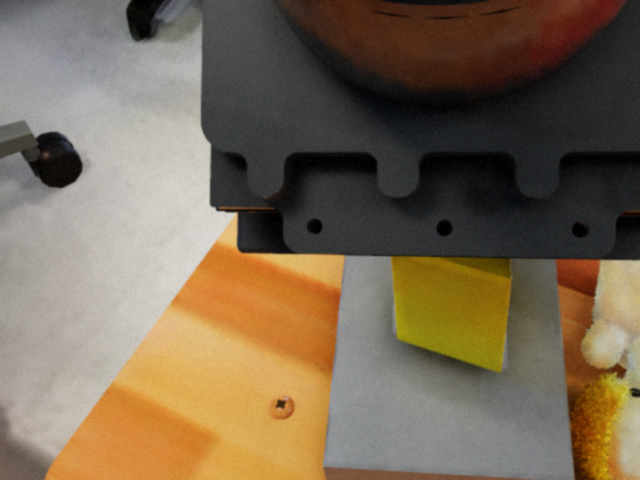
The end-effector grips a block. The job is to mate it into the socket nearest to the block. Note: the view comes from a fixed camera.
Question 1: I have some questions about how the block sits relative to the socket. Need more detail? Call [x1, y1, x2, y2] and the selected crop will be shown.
[200, 100, 580, 480]
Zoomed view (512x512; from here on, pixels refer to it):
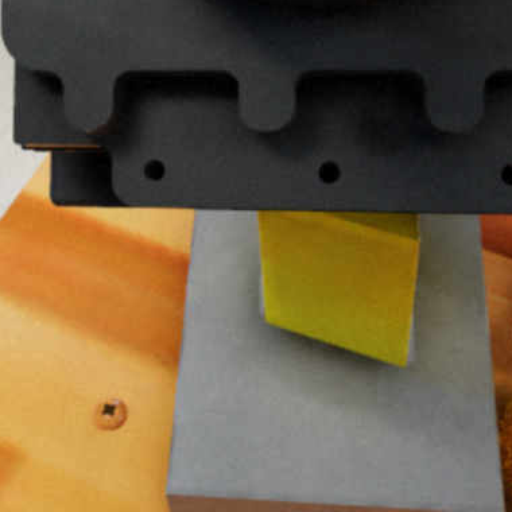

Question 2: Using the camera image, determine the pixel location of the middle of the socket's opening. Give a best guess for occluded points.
[335, 249]

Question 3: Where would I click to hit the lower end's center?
[334, 264]

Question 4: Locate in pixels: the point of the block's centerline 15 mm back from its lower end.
[335, 219]

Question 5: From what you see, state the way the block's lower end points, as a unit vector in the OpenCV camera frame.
[0.11, 0.64, 0.76]

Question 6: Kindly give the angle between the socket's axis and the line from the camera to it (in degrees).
34 deg

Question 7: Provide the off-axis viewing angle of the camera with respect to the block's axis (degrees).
36 deg

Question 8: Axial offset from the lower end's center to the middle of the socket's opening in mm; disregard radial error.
3 mm

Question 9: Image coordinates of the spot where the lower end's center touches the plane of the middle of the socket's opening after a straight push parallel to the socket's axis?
[334, 271]

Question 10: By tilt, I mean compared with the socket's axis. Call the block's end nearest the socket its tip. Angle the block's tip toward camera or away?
away

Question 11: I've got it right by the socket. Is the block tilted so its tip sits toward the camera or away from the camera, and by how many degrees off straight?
Tip toward the camera, 3°

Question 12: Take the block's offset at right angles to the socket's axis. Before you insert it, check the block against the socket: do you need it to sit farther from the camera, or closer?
Farther

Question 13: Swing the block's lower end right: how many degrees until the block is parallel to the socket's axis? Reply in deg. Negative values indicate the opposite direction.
-1
